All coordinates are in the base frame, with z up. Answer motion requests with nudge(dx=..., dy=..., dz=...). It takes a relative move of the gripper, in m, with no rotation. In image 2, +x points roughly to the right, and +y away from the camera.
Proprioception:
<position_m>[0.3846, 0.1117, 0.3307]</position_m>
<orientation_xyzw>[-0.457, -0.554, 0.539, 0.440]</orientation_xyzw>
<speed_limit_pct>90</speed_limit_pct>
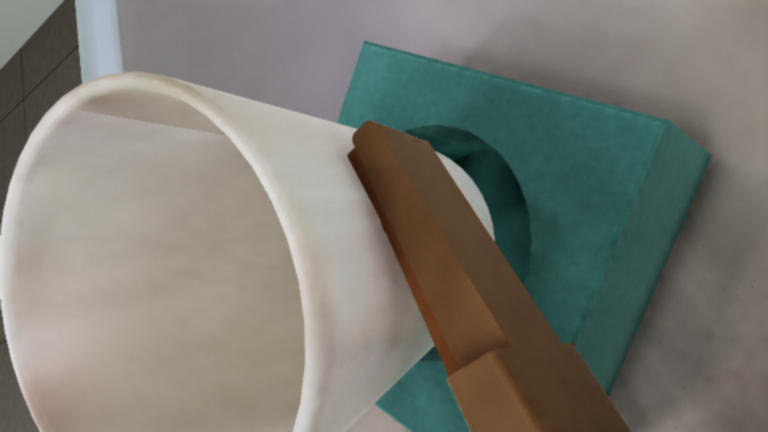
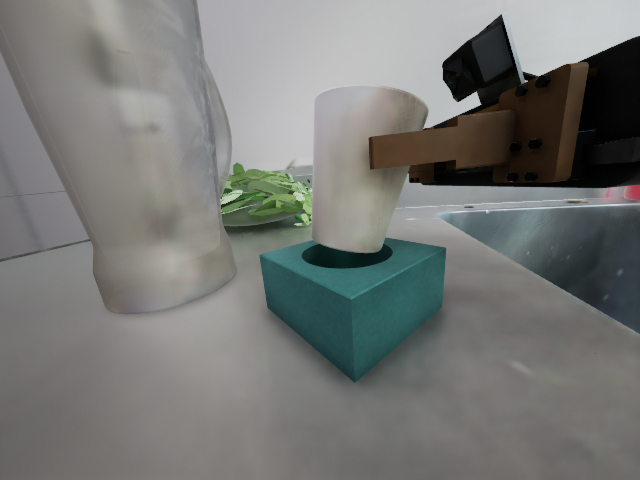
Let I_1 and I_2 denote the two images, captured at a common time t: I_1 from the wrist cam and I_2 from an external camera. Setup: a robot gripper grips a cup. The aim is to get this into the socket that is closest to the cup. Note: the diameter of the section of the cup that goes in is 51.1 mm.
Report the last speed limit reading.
90%

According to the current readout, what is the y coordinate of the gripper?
0.1117 m
